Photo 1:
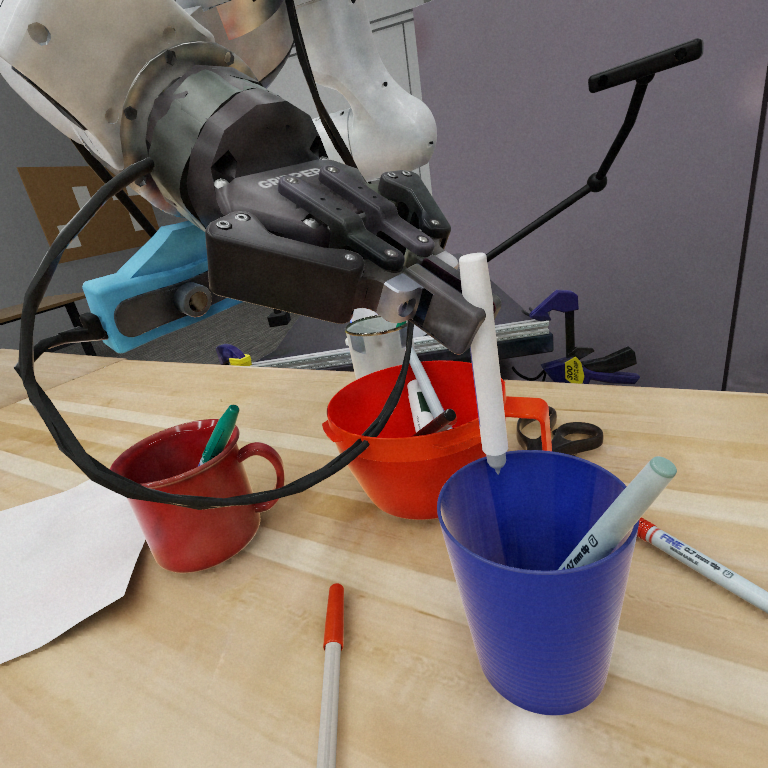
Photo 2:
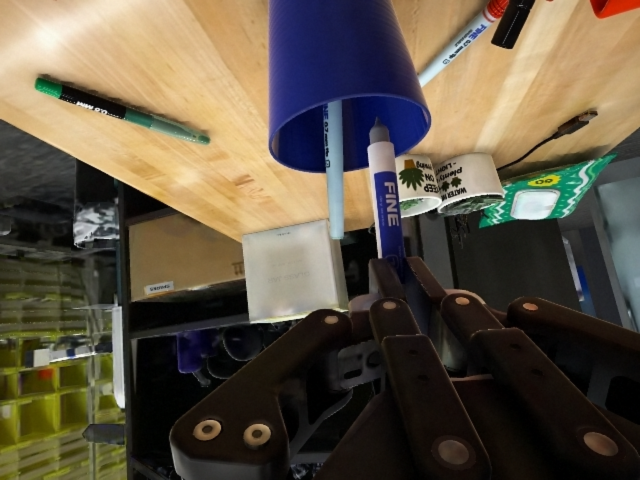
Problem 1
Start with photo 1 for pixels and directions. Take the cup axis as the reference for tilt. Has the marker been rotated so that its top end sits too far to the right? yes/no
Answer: no
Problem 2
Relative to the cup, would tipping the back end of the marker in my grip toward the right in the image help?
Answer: Yes
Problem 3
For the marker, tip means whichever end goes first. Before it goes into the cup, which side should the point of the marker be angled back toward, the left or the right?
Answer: It should be angled back toward the left.
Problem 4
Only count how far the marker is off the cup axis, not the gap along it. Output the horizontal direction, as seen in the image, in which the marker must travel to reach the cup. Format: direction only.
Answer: right
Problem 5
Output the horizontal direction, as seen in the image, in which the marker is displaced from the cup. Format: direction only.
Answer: left
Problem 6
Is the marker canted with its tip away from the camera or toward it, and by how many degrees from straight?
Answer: Tip away from the camera, 4°
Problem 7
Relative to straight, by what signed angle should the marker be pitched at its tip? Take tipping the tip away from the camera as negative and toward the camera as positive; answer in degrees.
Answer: +4°
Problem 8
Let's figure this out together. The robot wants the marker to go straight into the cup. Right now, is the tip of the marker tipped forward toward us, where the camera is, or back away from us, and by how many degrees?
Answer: Back away from us, 4 degrees.
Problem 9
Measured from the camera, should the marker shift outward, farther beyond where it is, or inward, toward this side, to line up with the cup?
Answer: Inward
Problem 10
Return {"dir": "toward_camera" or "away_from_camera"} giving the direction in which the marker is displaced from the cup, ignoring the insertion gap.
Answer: {"dir": "away_from_camera"}
